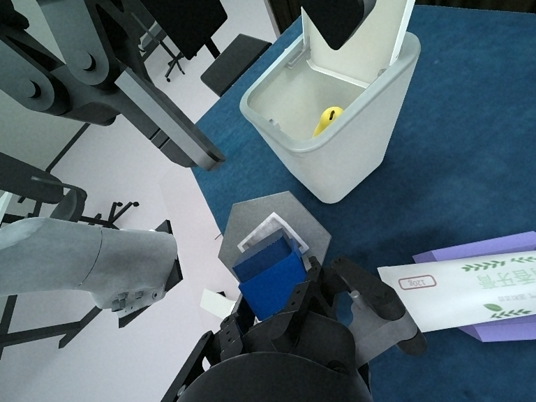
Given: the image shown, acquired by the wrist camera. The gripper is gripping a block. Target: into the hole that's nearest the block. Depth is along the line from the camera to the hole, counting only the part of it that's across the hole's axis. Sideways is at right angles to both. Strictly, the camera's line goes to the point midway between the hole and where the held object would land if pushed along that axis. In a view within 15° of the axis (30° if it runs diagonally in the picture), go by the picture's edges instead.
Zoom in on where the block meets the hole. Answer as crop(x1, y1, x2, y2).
crop(210, 200, 360, 350)
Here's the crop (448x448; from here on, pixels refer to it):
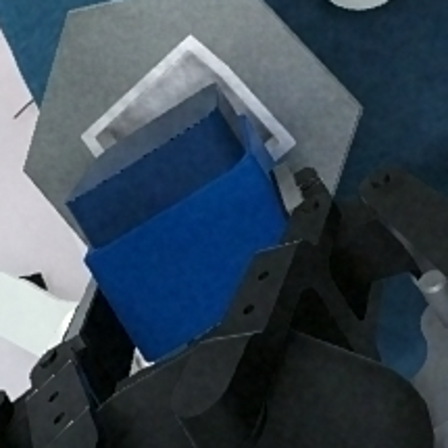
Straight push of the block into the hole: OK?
No. Swing the block's rear end 4 degrees left and 3 degrees away from the camera, pivoting on its leading end. Roll it 10 degrees counterclockwise, as seen from its rear end. Move the block 9 mm left and 5 mm toward the camera. Then slide it straight in.
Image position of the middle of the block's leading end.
(192, 171)
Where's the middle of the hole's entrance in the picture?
(183, 141)
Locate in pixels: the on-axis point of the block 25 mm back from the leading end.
(190, 193)
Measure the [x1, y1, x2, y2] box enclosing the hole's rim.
[90, 45, 281, 235]
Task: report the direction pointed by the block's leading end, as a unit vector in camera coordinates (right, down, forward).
[0.08, -0.01, 1.00]
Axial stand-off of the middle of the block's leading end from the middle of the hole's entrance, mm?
Hard to tell from this far: about 12 to 38 mm. A closer look would help.
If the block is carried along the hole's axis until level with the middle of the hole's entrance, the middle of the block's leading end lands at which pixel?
(197, 159)
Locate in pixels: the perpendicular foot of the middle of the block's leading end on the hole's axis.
(177, 152)
